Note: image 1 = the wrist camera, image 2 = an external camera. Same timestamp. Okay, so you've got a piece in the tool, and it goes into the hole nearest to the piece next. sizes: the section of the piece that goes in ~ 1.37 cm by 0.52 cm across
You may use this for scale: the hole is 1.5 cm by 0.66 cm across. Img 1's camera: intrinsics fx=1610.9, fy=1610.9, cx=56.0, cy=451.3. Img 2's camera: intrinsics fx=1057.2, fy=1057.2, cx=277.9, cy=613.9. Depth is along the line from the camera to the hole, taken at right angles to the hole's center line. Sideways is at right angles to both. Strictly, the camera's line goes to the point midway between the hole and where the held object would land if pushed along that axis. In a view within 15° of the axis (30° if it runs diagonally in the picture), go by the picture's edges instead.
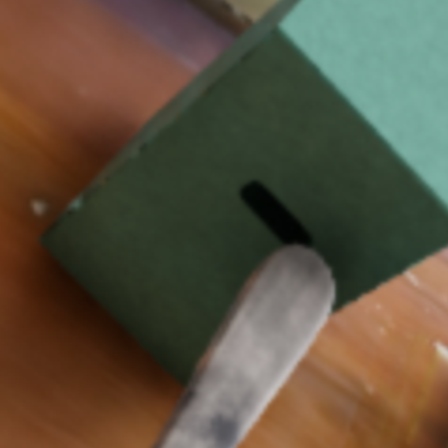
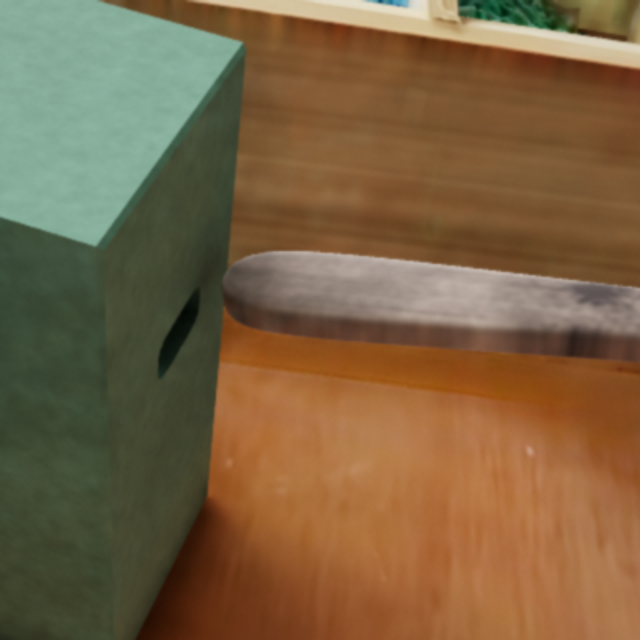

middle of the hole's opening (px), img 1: (276,217)
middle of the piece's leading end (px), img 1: (311,261)
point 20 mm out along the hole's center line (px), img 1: (215,291)
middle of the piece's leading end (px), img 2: (226,285)
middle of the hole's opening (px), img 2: (179,332)
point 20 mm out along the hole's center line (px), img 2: (322,377)
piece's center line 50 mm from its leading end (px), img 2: (608,322)
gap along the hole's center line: 3.2 mm
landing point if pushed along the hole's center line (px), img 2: (203,278)
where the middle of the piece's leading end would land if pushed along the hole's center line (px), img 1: (320,250)
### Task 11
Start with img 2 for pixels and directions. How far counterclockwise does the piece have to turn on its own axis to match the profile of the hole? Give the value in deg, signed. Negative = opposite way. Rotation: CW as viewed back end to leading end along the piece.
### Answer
-1
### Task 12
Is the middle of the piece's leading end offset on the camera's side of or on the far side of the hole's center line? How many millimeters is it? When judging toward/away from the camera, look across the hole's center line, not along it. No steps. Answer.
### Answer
far side, 5.2 mm
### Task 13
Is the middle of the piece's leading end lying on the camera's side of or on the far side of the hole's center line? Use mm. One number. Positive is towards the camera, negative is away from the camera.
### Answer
-5.2
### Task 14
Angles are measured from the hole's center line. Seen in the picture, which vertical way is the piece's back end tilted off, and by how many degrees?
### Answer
Up, 10°
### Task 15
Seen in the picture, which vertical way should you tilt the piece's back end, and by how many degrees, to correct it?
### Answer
Down, 10°
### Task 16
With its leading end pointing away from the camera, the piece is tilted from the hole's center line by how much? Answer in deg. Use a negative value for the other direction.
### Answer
9
